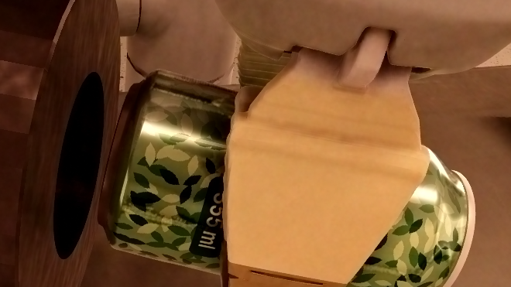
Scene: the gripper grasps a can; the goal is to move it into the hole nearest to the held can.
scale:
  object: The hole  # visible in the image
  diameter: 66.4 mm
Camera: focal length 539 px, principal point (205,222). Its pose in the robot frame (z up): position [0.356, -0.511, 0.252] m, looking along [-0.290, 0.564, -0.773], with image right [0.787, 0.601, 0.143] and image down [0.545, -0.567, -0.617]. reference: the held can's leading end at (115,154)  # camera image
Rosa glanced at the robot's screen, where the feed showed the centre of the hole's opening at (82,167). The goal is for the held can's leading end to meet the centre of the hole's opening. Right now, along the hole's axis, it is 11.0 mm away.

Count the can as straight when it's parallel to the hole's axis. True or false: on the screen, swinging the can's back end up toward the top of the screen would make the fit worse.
False
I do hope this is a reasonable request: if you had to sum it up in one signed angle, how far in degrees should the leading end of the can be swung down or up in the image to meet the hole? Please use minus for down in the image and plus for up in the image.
-4°
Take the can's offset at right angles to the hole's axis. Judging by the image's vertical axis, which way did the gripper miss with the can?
Up
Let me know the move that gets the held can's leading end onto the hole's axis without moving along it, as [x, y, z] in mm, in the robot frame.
[2.3, -3.8, -5.2]
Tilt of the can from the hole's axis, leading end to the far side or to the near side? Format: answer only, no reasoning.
near side
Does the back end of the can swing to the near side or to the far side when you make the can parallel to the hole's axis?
near side
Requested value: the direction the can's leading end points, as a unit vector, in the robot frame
[-0.86, -0.50, 0.10]
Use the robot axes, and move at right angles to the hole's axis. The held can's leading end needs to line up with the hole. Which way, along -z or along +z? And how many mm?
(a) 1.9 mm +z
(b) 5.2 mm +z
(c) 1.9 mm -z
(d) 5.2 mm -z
d
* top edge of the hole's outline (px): (97,73)
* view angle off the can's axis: 85°
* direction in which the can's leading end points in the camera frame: [-0.96, -0.25, -0.11]
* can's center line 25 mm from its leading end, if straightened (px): (184,167)
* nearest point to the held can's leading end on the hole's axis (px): (112,173)
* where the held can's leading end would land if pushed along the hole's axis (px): (84,148)
